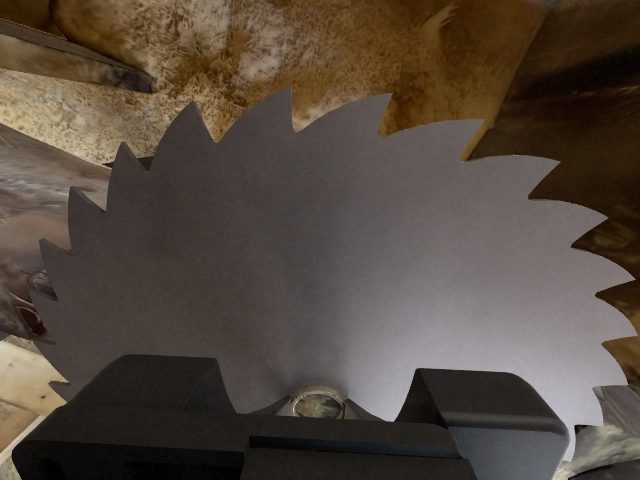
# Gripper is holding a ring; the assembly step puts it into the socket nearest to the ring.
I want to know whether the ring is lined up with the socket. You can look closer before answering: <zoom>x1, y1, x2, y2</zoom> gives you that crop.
<zoom>250, 330, 360, 440</zoom>
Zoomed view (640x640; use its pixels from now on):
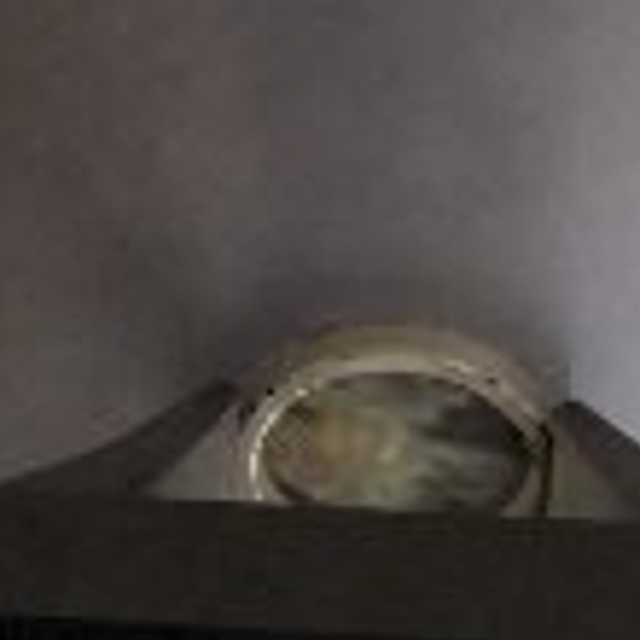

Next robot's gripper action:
Swing the ring's rear end 4 deg to the far side, pivoting on its leading end. Shift the ring 0.2 cm to the far side. Then guide it straight in.

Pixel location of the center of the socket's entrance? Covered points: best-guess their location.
(393, 434)

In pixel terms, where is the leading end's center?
(396, 445)

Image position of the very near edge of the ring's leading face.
(402, 321)

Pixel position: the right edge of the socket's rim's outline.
(555, 446)

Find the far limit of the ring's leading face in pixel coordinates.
(389, 561)

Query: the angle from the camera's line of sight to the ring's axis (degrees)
51

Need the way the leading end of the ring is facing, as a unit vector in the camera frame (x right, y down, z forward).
[0.04, -0.33, 0.94]

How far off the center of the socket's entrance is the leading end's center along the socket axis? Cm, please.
0.2 cm

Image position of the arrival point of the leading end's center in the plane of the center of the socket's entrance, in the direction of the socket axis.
(397, 422)
